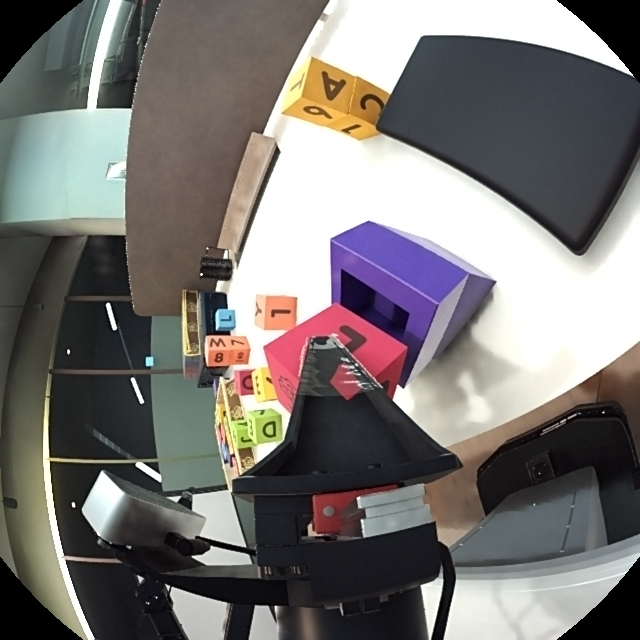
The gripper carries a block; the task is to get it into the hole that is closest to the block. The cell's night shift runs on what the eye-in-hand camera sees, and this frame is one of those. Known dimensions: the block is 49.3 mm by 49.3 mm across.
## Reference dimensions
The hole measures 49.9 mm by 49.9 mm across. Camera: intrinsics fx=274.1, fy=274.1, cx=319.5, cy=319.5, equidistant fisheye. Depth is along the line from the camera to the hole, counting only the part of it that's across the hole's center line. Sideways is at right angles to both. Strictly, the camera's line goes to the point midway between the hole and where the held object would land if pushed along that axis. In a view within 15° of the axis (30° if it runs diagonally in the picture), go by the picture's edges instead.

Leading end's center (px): (365, 354)
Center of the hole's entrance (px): (369, 319)
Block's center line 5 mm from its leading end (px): (360, 359)
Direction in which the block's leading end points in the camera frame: [0.74, -0.46, 0.48]
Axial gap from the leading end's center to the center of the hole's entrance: 17.2 mm
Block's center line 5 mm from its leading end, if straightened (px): (359, 359)
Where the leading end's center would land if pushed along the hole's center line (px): (384, 338)
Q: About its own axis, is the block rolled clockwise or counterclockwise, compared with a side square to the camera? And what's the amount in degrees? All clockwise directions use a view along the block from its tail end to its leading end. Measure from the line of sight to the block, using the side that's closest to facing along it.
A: Counterclockwise, 28.3 degrees
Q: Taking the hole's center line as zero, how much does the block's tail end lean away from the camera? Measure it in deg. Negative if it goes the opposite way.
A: -4.7
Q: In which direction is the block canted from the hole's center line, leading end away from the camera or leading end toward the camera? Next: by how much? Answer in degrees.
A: Away, 4.7 degrees
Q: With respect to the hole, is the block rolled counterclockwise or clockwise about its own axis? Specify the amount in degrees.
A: Counterclockwise, 5.7 degrees
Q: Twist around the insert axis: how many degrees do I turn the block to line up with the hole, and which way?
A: 5.7°, clockwise
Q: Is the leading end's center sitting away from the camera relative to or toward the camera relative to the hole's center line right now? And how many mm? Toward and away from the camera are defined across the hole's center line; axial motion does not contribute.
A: Toward, 0.5 mm
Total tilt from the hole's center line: 4.9 degrees
